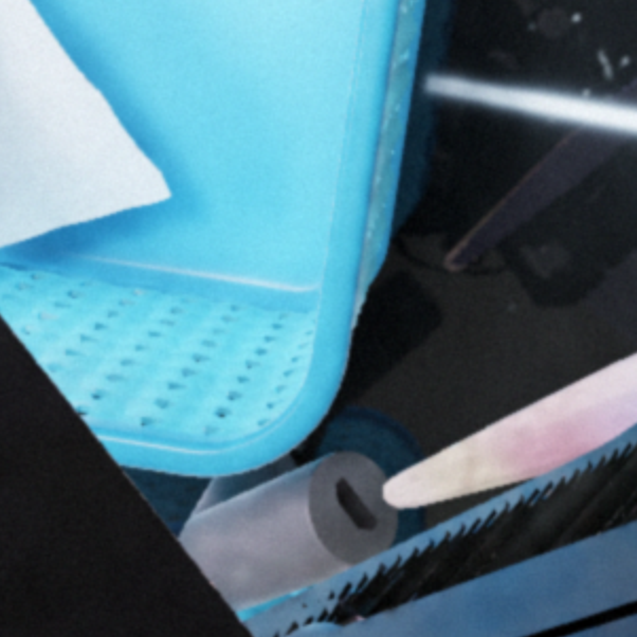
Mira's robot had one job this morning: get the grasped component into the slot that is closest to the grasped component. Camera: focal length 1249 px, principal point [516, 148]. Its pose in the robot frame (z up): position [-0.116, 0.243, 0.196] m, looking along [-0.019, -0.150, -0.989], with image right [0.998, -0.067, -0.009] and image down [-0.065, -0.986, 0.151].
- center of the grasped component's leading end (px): [387, 498]
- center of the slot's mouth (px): [354, 507]
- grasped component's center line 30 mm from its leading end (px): [565, 430]
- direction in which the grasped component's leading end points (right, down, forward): [-0.68, 0.41, 0.61]
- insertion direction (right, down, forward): [-0.70, 0.42, 0.58]
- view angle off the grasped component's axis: 40.5°
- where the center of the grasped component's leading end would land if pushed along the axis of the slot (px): [338, 518]

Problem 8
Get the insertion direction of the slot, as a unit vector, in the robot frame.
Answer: [-0.73, -0.45, -0.51]

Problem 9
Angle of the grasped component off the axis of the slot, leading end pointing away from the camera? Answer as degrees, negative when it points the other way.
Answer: 1.8

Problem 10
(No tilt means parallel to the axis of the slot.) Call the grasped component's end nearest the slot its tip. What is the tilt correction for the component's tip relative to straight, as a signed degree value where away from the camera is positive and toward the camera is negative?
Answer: -1.8°

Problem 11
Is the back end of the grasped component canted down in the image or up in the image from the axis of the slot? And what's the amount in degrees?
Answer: down, 0.5°

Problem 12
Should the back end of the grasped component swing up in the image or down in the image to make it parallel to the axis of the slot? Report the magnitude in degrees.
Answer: up, 0.5°

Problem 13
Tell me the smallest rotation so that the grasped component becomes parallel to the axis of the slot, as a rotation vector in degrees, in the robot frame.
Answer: [-1, 2, 0]

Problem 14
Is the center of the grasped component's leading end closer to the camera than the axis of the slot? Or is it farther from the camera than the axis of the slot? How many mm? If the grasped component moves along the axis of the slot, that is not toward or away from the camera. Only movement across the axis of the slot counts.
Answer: closer, 2.9 mm

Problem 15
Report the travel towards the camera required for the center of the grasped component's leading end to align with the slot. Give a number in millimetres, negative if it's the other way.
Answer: -2.9
